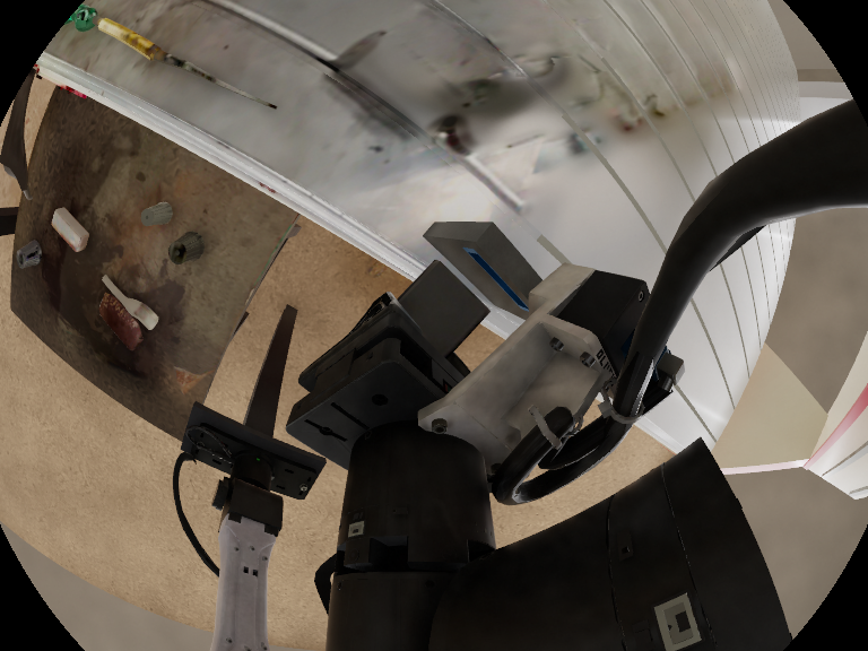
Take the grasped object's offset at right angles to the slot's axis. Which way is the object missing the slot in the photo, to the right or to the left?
It's missing it to the left.
